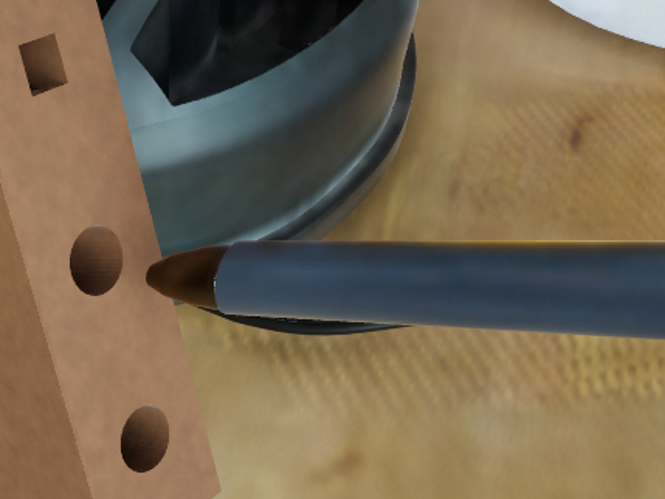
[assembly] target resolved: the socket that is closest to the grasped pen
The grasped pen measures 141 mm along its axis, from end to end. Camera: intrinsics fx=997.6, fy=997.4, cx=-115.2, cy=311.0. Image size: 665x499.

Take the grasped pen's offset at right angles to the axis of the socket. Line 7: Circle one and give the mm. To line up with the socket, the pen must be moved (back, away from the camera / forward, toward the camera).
Forward, toward the camera, 1.3 mm
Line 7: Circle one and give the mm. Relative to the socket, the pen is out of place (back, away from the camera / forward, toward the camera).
Back, away from the camera, 1.3 mm
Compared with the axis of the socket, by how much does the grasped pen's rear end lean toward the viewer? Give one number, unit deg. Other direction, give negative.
-9
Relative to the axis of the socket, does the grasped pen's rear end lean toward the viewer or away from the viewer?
away
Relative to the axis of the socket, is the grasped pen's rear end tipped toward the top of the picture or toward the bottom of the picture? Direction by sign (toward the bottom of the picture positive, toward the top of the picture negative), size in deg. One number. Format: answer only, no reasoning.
1
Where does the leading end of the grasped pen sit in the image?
(150, 275)
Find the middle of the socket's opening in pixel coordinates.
(96, 260)
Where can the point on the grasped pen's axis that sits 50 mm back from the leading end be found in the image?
(581, 289)
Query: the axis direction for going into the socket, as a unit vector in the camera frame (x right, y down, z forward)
[-0.55, -0.03, 0.83]
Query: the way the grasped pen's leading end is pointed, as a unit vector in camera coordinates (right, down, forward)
[-0.68, -0.05, 0.74]
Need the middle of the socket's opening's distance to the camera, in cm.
14.7 cm
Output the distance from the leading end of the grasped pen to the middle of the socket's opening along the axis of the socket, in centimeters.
0.89 cm
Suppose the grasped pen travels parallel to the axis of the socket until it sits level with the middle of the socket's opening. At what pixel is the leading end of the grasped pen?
(103, 275)
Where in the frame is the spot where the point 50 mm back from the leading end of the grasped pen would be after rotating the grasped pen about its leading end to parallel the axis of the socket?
(552, 276)
